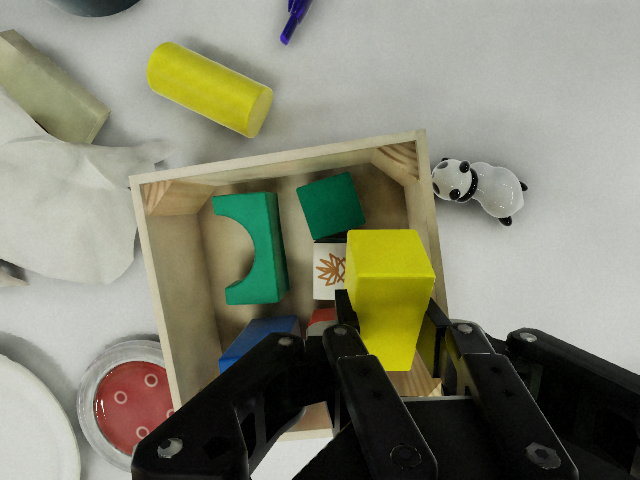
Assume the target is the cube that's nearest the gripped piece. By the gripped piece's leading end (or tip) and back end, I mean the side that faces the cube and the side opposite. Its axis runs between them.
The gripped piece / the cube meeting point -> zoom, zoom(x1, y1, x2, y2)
zoom(300, 150, 530, 380)
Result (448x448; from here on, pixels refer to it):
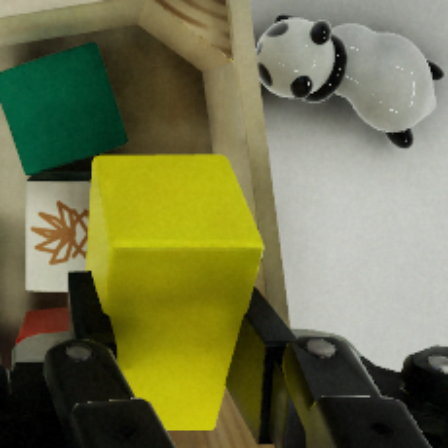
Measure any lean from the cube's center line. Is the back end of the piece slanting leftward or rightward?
It slants rightward.
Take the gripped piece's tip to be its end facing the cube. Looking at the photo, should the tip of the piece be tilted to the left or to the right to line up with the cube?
To the right.
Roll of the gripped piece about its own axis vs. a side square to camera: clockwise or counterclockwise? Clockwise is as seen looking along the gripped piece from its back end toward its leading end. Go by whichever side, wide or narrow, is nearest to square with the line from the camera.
Clockwise
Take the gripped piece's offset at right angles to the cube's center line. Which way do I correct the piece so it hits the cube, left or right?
left
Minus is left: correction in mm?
-16.1 mm
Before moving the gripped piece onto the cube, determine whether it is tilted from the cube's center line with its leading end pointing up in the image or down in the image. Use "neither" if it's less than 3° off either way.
Up
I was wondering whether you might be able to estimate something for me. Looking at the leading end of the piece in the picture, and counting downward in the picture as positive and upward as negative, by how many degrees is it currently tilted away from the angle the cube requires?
-32°
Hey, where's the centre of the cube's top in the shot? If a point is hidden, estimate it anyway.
x=81, y=237
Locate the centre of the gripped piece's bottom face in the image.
x=147, y=253
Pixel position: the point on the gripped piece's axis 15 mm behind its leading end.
x=155, y=301
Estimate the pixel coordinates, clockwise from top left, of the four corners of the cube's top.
x=24, y=178, x=141, y=181, x=138, y=296, x=23, y=292
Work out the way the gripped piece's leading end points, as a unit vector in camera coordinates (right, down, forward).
[-0.02, -0.62, 0.78]
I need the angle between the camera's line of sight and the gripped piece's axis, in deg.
45
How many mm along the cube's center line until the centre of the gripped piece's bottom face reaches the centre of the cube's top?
Hard to tell when looking along the axis: probably 6 to 26 mm. A side view would help.
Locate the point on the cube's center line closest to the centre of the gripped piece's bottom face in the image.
x=79, y=252
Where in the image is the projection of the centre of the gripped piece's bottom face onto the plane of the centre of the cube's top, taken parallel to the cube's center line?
x=142, y=239
